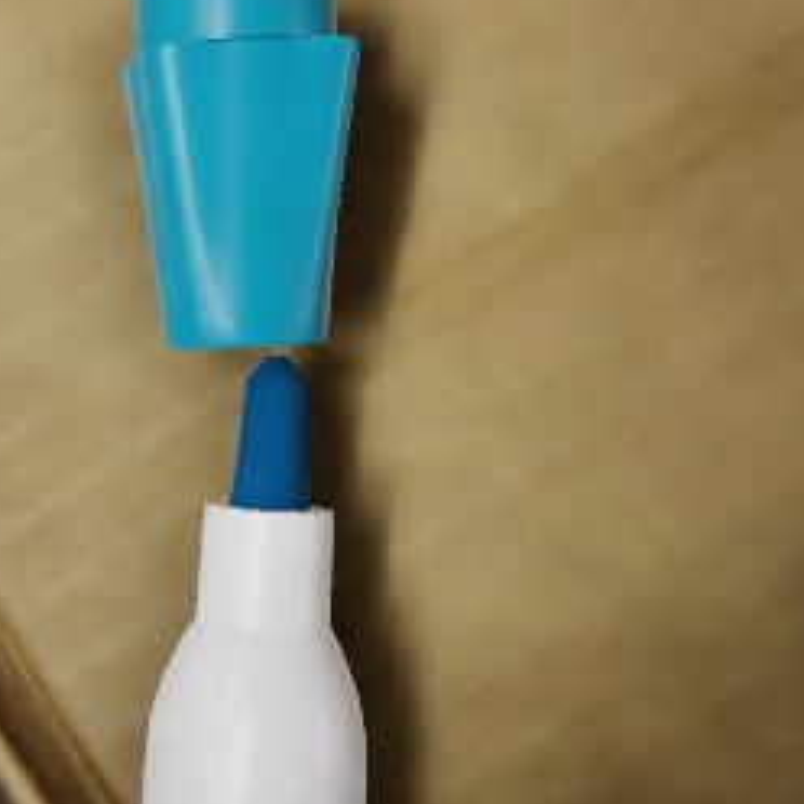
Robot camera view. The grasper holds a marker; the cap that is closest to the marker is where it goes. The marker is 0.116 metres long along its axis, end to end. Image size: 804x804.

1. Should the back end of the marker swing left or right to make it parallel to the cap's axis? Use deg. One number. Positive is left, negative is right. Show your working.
Leading end at x=277, y=356
30 mm back along its center line: x=256, y=732
If it were straight, that would be at x=290, y=732
The difference has a component of 33.9 px left
At about 12.82 px/mm, that's 33.9 / 12.82 = 2.6 mm
Its back end leans asin(2.6 / 30) = 5° that way, so its leading end points right
Final answer: -5

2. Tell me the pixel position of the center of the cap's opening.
x=246, y=345

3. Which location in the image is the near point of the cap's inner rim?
x=245, y=347

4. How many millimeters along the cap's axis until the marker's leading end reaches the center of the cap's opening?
0.9 mm

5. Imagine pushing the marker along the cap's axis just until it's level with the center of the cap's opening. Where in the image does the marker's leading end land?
x=276, y=344
